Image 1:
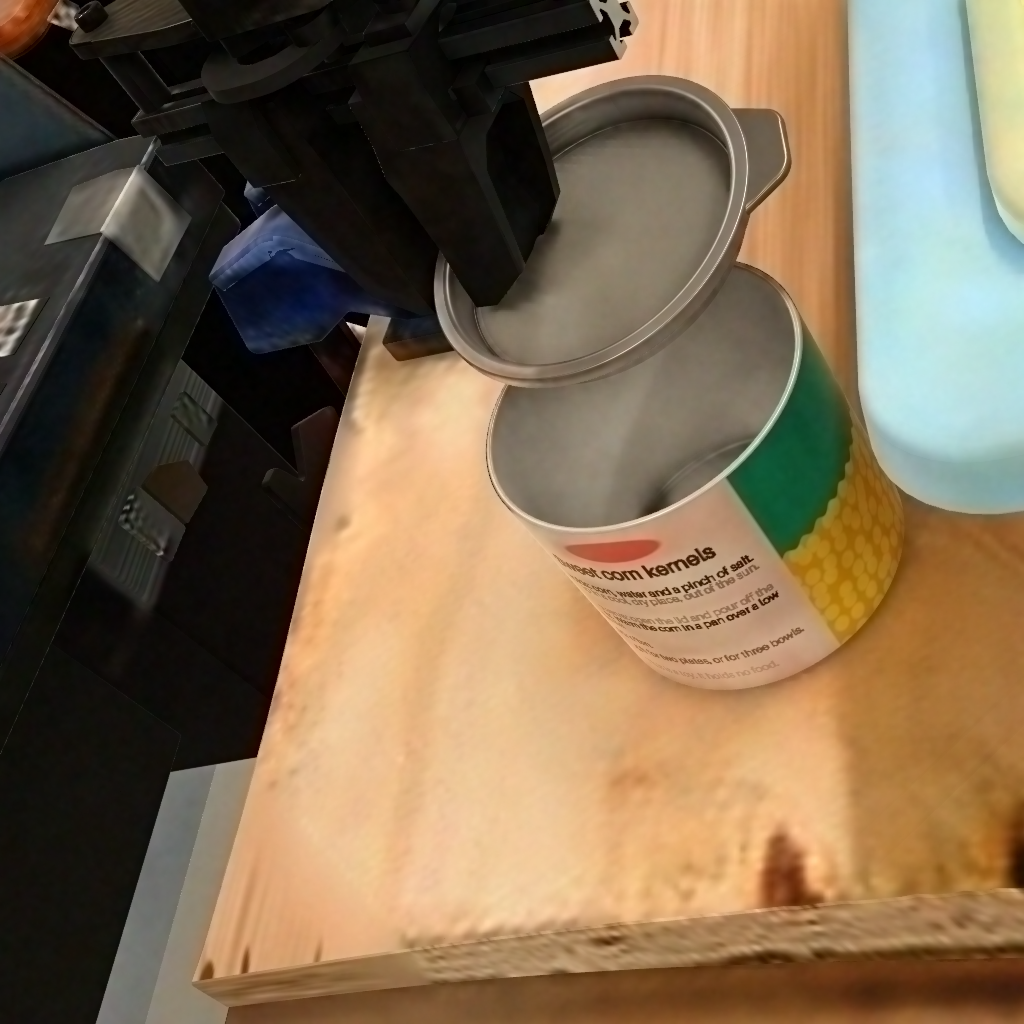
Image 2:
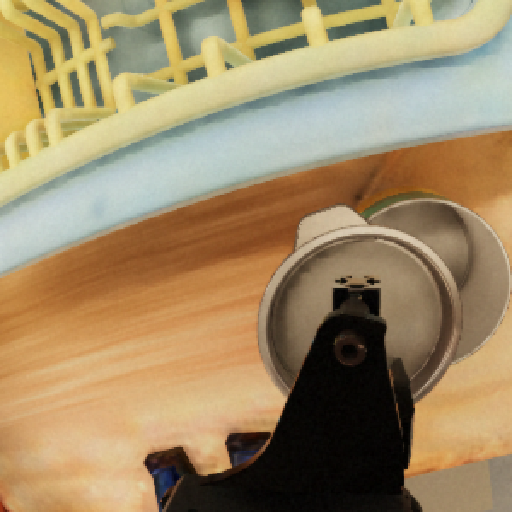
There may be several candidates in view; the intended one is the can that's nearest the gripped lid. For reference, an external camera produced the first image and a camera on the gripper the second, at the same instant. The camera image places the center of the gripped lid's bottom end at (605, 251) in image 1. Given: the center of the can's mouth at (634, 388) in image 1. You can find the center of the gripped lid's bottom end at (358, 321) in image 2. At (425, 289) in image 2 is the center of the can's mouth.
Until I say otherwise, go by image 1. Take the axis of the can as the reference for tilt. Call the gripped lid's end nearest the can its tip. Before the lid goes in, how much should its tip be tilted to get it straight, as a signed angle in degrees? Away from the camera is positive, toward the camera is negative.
-8°
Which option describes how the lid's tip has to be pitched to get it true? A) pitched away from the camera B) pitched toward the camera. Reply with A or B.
B
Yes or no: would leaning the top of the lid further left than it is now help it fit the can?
no
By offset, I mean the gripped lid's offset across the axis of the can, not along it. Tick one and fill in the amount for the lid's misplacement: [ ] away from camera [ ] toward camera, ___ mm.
Away from camera, 21 mm
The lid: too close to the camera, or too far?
Too far
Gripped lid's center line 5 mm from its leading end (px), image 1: (591, 235)
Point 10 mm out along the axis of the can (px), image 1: (608, 350)
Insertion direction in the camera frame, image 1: [0.50, 0.57, 0.66]
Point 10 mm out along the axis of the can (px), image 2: (430, 298)
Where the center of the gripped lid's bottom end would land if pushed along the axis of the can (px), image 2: (357, 309)
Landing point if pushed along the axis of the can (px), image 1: (635, 295)
